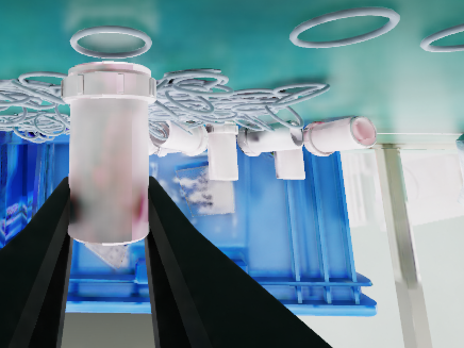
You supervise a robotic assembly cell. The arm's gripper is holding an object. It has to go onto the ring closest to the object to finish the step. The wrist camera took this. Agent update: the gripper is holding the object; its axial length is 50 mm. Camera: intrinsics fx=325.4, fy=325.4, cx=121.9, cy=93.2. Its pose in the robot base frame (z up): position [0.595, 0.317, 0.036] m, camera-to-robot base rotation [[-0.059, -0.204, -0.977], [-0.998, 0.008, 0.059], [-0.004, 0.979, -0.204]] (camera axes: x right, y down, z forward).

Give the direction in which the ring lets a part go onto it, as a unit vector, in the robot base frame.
[0.00, 0.00, -1.00]
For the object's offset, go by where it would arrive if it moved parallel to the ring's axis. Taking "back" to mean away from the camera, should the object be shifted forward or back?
forward
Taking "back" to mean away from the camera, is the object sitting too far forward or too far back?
too far back
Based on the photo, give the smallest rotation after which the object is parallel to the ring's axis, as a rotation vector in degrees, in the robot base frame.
[0, 4, 0]
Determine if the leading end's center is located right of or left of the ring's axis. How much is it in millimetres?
left, 0.3 mm
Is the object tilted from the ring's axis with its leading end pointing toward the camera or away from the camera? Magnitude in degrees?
toward, 4 degrees
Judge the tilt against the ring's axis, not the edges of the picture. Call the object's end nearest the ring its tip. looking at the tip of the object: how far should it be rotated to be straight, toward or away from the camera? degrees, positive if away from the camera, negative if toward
+4°
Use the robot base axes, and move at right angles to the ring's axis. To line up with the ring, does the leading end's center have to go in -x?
no
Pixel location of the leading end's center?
(109, 70)
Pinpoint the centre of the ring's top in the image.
(111, 46)
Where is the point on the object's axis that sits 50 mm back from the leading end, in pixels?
(108, 231)
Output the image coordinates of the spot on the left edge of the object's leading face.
(68, 69)
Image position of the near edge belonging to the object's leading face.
(109, 60)
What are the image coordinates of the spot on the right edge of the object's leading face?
(150, 70)
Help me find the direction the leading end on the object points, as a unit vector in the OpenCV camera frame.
[0.00, -0.99, 0.13]
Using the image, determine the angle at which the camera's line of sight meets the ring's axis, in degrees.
70 degrees
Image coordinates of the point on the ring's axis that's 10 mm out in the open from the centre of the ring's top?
(110, 79)
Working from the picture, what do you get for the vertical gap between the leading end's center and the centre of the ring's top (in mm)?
4.6 mm
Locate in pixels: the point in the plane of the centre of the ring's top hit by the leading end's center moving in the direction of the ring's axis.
(110, 56)
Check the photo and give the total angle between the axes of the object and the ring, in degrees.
4 degrees
